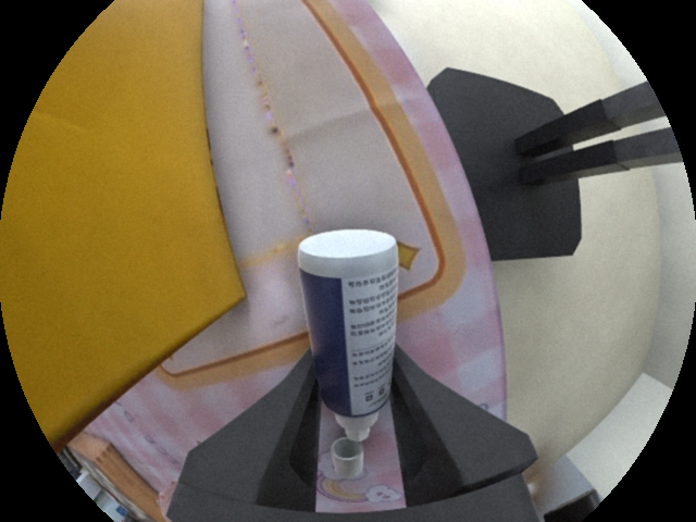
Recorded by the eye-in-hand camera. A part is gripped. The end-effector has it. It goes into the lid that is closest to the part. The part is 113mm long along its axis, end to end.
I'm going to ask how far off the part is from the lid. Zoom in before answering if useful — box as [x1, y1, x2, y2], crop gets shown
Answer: [280, 360, 430, 510]
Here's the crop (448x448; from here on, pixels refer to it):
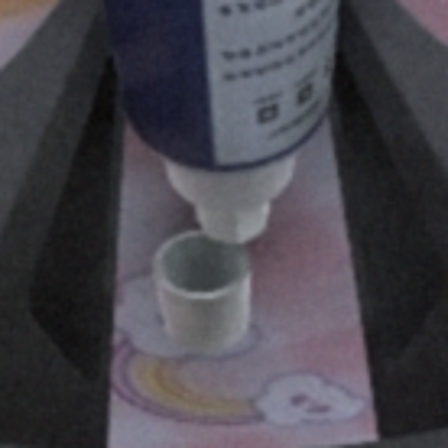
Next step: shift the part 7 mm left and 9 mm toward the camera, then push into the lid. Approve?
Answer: Not yet. Swing the part's back end 14 degrees away from the camera, pivoting on its leading end. Then make that move, and push it straight in.
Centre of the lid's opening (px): (201, 263)
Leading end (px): (233, 214)
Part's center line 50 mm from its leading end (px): (224, 58)
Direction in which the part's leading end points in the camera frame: [0.05, 0.93, 0.36]
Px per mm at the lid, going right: 5.3
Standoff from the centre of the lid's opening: 5 mm
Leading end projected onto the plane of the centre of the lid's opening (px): (233, 229)
